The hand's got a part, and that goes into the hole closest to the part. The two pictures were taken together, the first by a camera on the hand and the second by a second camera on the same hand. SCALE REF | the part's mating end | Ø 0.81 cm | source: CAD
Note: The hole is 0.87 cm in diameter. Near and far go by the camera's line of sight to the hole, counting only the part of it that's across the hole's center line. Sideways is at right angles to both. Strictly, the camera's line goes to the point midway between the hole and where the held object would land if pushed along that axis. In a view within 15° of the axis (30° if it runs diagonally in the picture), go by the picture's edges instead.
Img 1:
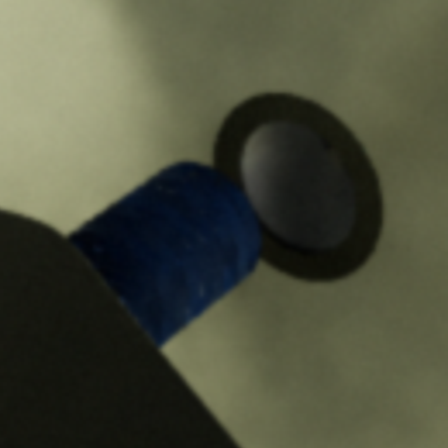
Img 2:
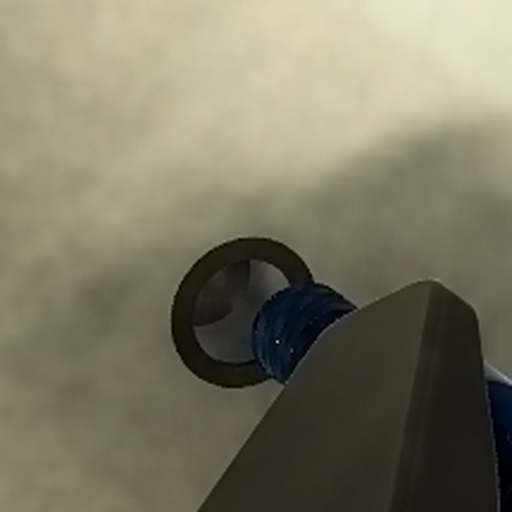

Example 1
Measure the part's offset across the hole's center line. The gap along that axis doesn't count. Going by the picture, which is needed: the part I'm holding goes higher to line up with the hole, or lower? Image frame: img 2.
lower

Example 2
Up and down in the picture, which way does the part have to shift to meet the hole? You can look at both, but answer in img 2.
Down

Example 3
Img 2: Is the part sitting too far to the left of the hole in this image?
No

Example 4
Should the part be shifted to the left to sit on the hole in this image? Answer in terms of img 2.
Yes

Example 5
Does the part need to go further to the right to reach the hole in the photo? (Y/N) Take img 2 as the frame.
N
